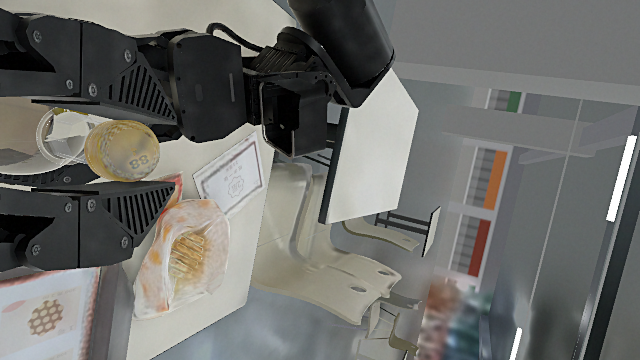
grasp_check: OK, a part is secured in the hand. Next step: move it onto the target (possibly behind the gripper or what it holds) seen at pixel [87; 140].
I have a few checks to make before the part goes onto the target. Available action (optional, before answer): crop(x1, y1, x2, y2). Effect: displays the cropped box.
crop(50, 70, 190, 210)
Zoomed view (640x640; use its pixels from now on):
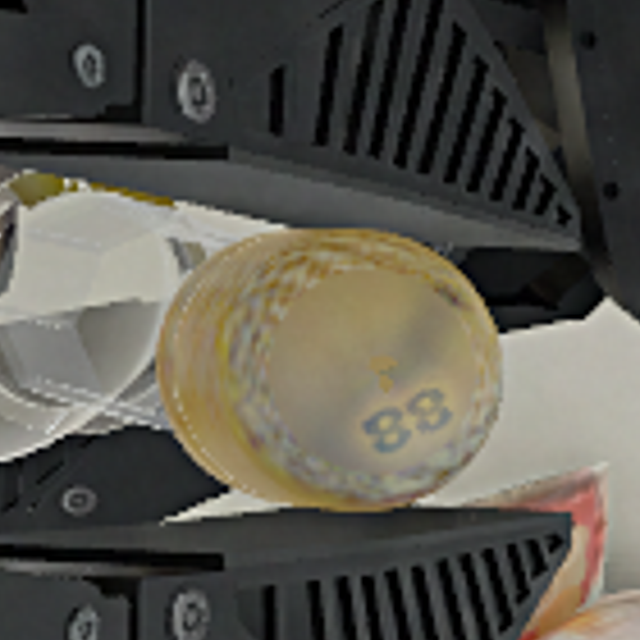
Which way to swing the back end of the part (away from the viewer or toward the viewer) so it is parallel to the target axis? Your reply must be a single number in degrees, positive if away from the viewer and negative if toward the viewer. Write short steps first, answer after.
Leading end at (305, 368)
10 mm back along its center line: (347, 370)
If it were straight, that would be at (370, 382)
The difference has a component of 22.7 px toward the viewer
At about 7.6 px/mm, that's 22.7 / 7.6 = 3.0 mm
Its back end leans asin(3.0 / 10) = 17° that way, so its leading end points away from the viewer
So: 17
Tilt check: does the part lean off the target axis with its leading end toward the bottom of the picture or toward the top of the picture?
Down
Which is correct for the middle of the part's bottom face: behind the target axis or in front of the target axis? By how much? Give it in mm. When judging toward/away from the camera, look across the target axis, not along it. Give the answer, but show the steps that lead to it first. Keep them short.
Leading end at (305, 368), target at (173, 322)
Gap along the axis ≈ 17.5 mm
Pushed straight on, it lands at (195, 343)
Its miss has a component of 27.1 px away from the viewer
Scale that way ≈ 8.07 px/mm
Offset = 27.1 / 8.07 = 3.4 mm
So: 3.4 mm behind
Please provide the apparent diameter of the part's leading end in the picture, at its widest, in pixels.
287
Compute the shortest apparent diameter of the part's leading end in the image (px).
273
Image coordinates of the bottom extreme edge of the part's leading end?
(277, 503)
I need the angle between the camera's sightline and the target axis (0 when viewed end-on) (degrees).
37
